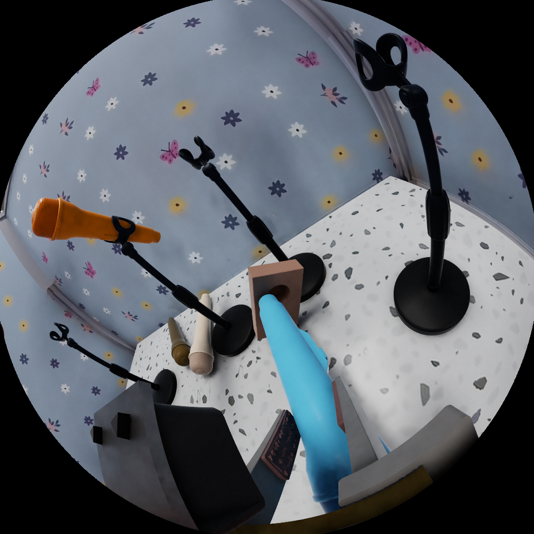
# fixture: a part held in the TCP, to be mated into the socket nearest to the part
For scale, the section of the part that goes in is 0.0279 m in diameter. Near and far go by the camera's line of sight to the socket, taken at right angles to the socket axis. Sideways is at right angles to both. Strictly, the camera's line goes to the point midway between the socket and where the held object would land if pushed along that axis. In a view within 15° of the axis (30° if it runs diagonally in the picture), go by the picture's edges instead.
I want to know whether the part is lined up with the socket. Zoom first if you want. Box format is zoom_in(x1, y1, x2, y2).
zoom_in(200, 270, 330, 400)
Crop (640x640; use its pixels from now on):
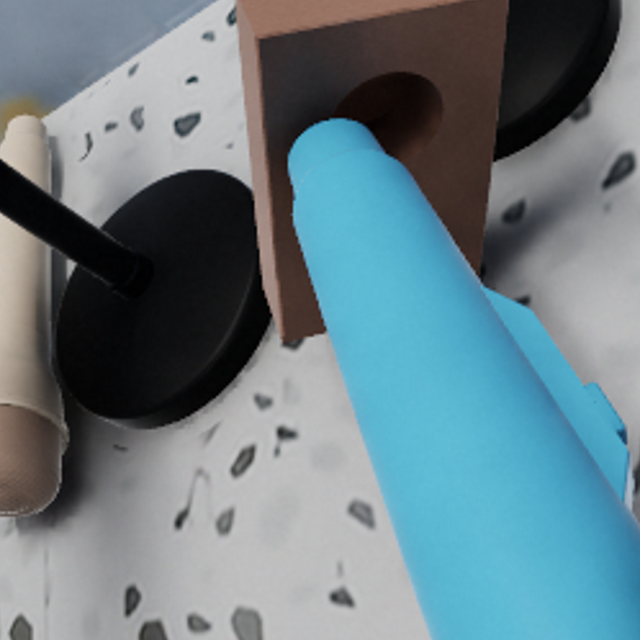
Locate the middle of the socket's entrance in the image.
(386, 123)
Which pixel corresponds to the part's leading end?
(331, 156)
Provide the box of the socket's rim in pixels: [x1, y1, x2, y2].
[328, 72, 443, 170]
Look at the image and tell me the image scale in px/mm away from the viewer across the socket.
2.9
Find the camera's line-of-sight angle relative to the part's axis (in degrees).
35 degrees
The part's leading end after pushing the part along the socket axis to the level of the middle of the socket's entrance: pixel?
(324, 141)
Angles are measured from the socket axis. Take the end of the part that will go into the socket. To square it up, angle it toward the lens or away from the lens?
Toward the lens
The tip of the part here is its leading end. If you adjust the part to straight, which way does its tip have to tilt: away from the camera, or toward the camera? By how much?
Toward the camera, 9 degrees
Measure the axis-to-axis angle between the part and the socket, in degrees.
9 degrees
